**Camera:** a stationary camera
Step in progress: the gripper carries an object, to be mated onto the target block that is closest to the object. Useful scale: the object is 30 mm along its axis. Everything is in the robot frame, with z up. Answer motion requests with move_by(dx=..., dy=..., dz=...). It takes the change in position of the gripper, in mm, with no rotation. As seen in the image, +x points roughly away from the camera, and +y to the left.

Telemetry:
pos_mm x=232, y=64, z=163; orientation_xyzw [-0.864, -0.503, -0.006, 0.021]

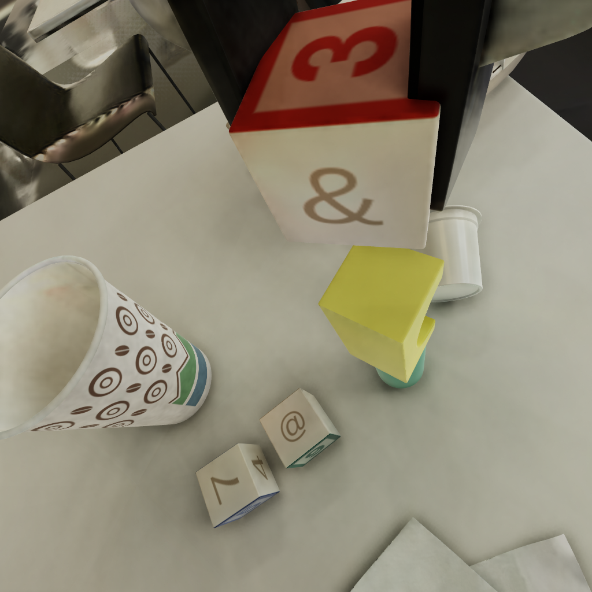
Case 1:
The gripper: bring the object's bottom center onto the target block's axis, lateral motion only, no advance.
move_by(dx=-7, dy=0, dz=0)
